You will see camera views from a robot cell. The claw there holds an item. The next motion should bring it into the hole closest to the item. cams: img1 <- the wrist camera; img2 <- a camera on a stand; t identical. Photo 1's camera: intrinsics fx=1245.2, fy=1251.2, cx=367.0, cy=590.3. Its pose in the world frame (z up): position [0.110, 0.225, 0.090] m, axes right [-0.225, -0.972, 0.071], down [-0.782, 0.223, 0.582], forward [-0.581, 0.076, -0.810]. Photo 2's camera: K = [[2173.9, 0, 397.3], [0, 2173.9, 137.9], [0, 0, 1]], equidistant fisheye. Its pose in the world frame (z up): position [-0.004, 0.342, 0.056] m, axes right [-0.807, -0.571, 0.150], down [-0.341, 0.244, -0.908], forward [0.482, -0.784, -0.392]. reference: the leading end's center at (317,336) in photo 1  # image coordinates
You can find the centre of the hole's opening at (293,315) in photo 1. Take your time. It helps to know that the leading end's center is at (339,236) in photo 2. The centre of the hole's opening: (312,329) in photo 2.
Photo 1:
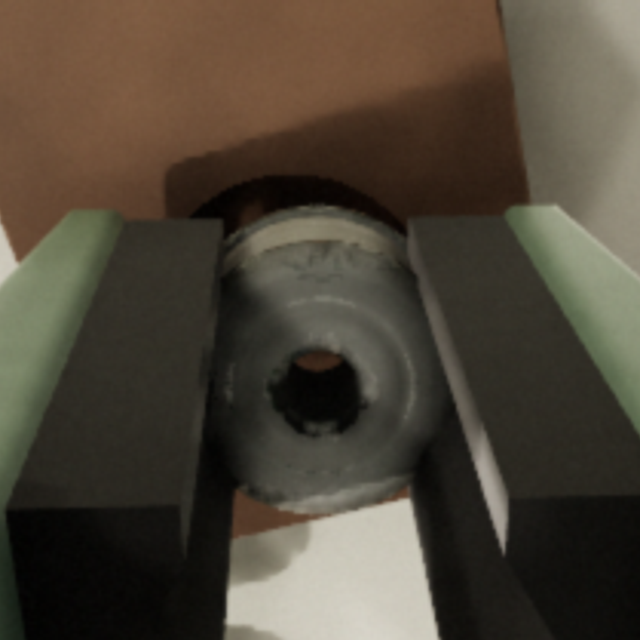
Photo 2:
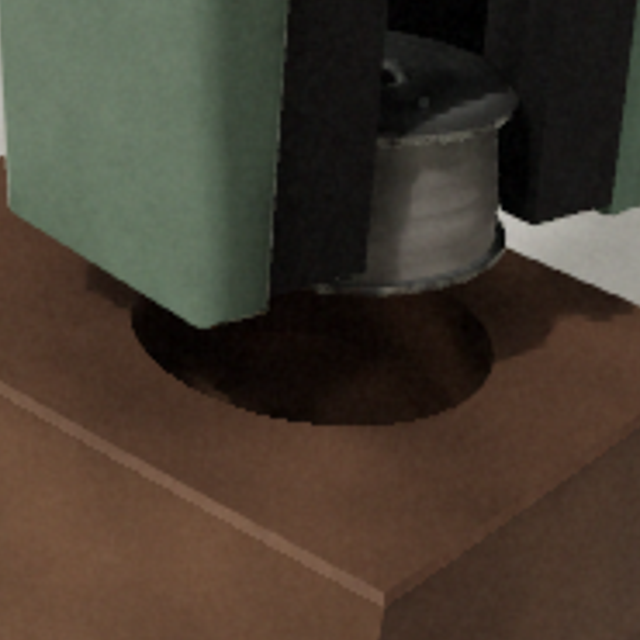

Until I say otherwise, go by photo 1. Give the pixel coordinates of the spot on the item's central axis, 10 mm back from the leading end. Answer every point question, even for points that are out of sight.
(320,380)
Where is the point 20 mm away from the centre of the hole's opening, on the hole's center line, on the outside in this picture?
(299,422)
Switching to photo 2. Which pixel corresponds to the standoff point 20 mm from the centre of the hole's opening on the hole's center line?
(354,54)
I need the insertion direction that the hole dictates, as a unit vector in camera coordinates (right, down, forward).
[-0.15, 0.91, 0.39]
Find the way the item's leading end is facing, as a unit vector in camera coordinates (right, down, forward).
[-0.09, 0.94, 0.34]
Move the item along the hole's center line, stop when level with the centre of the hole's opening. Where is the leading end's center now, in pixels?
(327,318)
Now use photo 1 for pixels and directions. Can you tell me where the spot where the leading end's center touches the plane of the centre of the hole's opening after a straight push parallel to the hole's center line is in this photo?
(314,306)
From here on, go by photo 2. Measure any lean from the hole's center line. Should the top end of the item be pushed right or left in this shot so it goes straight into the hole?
Right.
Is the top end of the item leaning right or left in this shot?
Left.
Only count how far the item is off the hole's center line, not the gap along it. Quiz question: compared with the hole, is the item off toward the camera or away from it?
Away from it
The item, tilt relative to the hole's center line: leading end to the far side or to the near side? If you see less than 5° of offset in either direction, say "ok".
ok
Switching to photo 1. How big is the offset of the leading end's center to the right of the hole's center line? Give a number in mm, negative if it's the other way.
2
